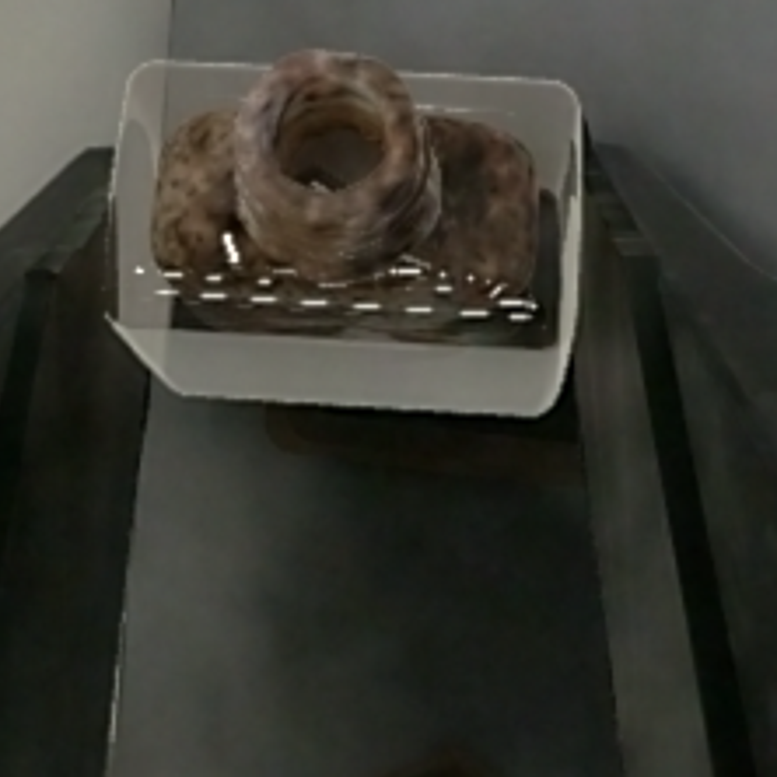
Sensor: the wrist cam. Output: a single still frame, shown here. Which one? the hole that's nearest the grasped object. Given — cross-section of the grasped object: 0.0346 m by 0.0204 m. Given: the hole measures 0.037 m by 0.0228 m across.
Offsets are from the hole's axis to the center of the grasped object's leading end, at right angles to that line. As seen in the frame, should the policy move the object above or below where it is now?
Below
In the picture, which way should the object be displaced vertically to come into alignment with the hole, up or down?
Down
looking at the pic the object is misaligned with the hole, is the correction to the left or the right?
to the right
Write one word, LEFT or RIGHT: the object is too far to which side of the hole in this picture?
LEFT
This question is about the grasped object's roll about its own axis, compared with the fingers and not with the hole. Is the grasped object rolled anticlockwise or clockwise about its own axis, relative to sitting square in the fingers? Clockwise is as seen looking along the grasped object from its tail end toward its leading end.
Clockwise
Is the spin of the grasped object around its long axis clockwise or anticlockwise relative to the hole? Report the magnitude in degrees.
Anticlockwise, 3°
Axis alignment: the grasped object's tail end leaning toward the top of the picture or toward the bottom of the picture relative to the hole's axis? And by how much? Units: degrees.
Up, 23°
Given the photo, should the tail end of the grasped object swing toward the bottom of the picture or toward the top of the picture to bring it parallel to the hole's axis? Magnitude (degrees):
Down, 23°
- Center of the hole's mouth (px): (487, 340)
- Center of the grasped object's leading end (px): (366, 294)
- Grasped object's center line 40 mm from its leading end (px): (333, 158)
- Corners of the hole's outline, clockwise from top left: (302, 198), (699, 237), (679, 485), (283, 439)
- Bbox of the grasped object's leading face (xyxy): [162, 175, 563, 420]
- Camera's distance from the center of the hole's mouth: 16.3 cm
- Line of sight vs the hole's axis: 12°
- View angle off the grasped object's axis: 13°
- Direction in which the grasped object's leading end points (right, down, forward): [0.03, 0.38, 0.92]
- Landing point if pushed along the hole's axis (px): (381, 279)
